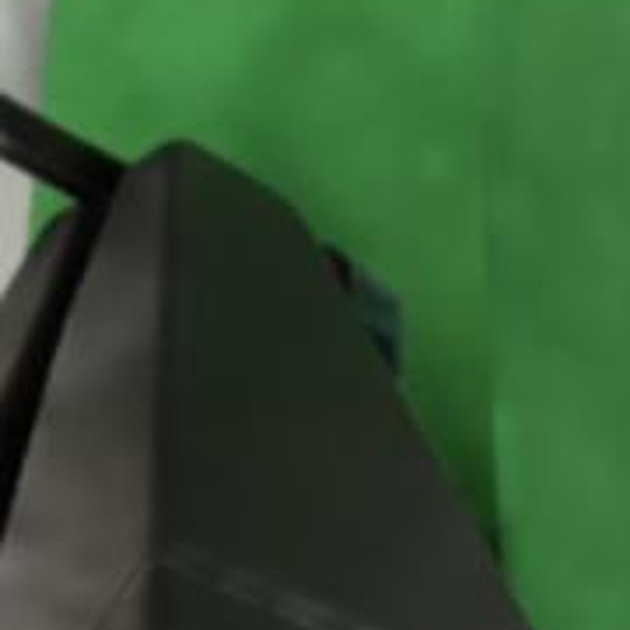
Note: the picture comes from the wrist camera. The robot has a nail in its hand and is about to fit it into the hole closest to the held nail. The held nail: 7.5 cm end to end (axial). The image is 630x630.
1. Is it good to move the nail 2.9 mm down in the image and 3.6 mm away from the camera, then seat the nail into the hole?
No. Swing the nail's tail end 5° toward the camera, pivoting on its leading end. Then make that move, and guide it straight in.
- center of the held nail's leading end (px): (320,299)
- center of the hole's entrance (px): (326,354)
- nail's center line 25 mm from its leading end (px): (14,132)
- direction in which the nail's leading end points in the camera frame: [0.72, 0.46, 0.52]
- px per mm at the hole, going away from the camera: 11.6
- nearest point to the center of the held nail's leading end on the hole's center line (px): (261,320)
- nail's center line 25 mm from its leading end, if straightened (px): (37,142)
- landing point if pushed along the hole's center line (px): (385,335)
